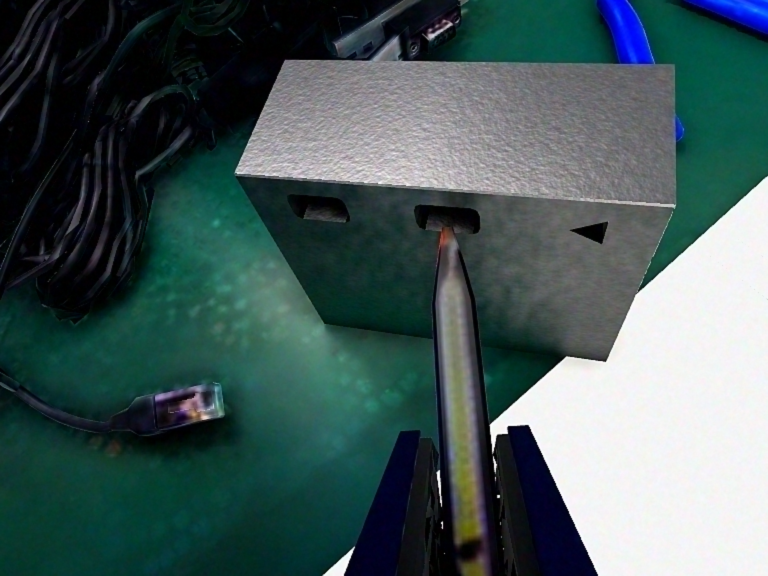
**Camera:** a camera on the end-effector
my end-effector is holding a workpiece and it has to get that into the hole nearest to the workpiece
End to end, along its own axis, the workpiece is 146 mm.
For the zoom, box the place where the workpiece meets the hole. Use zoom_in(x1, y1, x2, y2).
zoom_in(350, 150, 540, 340)
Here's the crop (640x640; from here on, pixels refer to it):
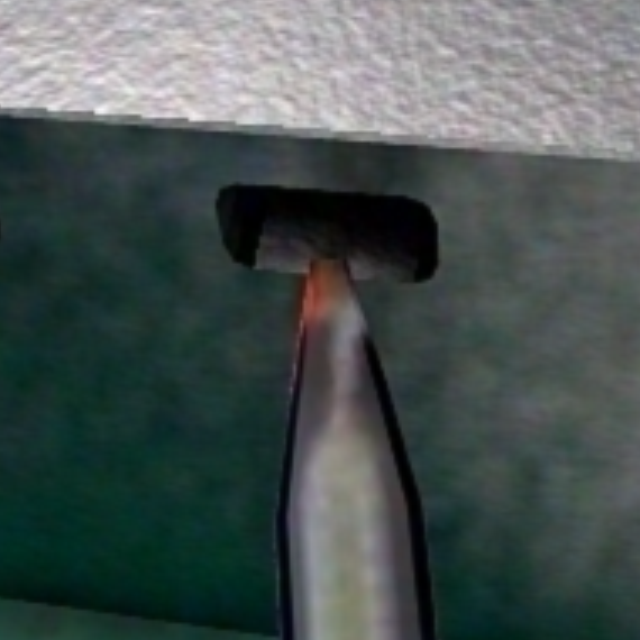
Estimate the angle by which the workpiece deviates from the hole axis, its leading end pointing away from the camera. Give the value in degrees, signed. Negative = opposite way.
1
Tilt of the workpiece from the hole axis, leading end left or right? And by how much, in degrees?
left, 14°
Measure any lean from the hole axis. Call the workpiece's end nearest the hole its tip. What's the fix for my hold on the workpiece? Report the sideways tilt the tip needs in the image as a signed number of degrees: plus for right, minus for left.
14°
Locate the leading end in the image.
(328, 263)
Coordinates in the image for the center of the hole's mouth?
(327, 234)
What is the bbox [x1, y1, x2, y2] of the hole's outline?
[210, 181, 440, 286]
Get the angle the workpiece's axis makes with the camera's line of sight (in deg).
56°
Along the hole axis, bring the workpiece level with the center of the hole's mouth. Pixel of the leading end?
(334, 236)
